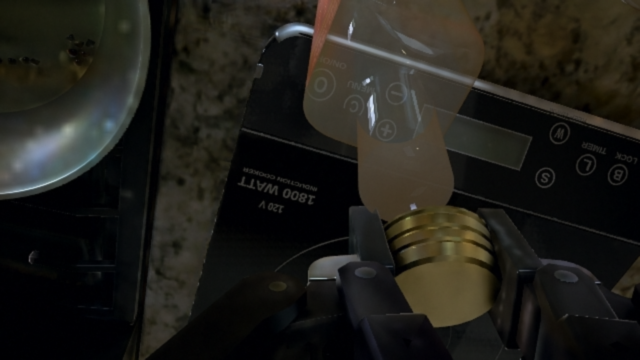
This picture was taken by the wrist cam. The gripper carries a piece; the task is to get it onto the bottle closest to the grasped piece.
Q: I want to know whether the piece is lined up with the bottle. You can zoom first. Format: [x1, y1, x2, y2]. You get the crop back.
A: [260, 50, 550, 340]
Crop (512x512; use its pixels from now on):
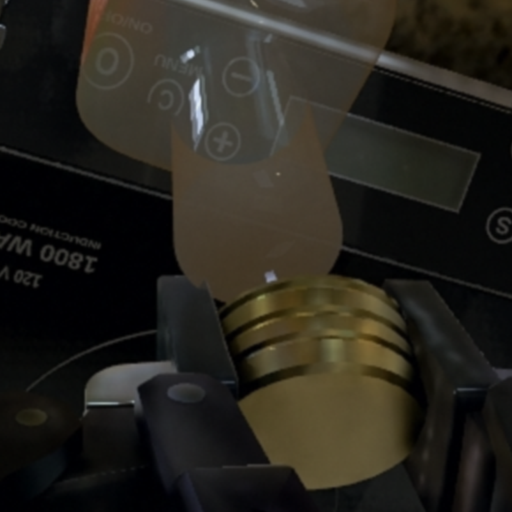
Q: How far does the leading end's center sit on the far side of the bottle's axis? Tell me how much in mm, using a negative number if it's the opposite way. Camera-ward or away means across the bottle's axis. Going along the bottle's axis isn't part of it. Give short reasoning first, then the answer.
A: Leading end at (303, 342), bottle at (257, 240)
Gap along the axis ≈ 5.3 mm
Pushed straight on, it lands at (299, 320)
Its miss has a component of 85.2 px away from the camera
Scale that way ≈ 5.28 px/mm
Offset = 85.2 / 5.28 = 16.1 mm
Final answer: 16.1
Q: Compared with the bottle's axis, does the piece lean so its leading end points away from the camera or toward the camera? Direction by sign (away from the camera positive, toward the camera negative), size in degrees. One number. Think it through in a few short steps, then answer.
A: Leading end at (303, 342)
10 mm back along its center line: (312, 396)
If it were straight, that would be at (311, 386)
The difference has a component of 10.6 px away from the camera
At about 5.16 px/mm, that's 10.6 / 5.16 = 2.1 mm
Its rear end leans asin(2.1 / 10) = 12° that way, so its leading end points toward the camera
Final answer: -12
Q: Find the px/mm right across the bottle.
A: 6.8
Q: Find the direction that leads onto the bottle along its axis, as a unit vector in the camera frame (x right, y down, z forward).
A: [0.04, -0.55, 0.83]
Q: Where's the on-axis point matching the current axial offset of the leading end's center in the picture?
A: (260, 260)
